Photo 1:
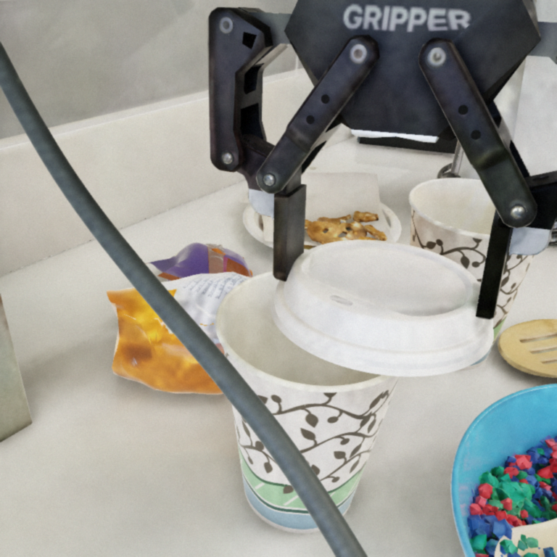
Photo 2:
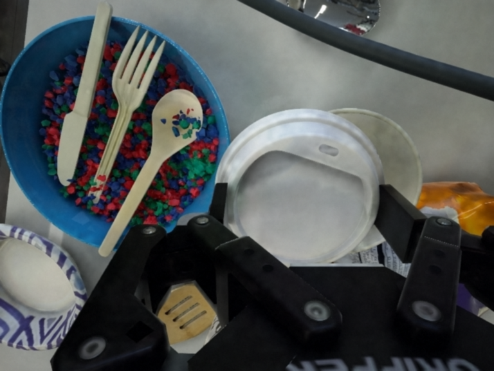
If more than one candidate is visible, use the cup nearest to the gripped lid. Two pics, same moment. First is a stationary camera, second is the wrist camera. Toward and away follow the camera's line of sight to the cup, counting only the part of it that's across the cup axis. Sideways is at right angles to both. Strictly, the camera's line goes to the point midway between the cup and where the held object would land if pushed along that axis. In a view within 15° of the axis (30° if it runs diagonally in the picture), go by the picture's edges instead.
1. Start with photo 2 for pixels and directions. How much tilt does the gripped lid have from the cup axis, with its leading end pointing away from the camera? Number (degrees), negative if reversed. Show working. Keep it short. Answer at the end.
If it were straight, the gripped lid would be seen about 19° from end-on
It's seen about 26° from end-on
Its rear end leans 26 - 19 = 7° farther from the camera, so its leading end points closer to the camera
Answer: -7
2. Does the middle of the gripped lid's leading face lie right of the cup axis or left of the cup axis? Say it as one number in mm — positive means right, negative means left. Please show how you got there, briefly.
Leading end at (297, 193), cup at (343, 186)
Gap along the axis ≈ 12.0 mm
Pushed straight on, it lands at (296, 186)
Its miss has a component of 42.1 px left
Scale that way ≈ 1.75 px/mm
Offset = 42.1 / 1.75 = 24.1 mm
Answer: -24.1
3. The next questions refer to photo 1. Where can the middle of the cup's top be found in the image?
(316, 319)
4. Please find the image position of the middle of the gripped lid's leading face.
(379, 311)
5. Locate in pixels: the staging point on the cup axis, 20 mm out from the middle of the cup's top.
(320, 281)
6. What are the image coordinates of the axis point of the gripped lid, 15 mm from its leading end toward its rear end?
(384, 279)
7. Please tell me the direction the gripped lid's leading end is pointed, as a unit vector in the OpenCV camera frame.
[-0.06, 0.90, 0.44]
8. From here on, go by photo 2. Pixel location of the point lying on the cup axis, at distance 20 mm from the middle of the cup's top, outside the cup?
(351, 198)
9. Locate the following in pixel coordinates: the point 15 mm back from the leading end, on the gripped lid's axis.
(301, 205)
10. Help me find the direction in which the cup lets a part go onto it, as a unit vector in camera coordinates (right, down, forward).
[0.07, -0.30, 0.95]
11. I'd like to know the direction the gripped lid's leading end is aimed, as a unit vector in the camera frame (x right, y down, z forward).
[0.04, -0.40, 0.92]
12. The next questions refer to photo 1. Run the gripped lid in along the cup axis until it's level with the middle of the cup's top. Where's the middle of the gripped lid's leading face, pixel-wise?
(375, 334)
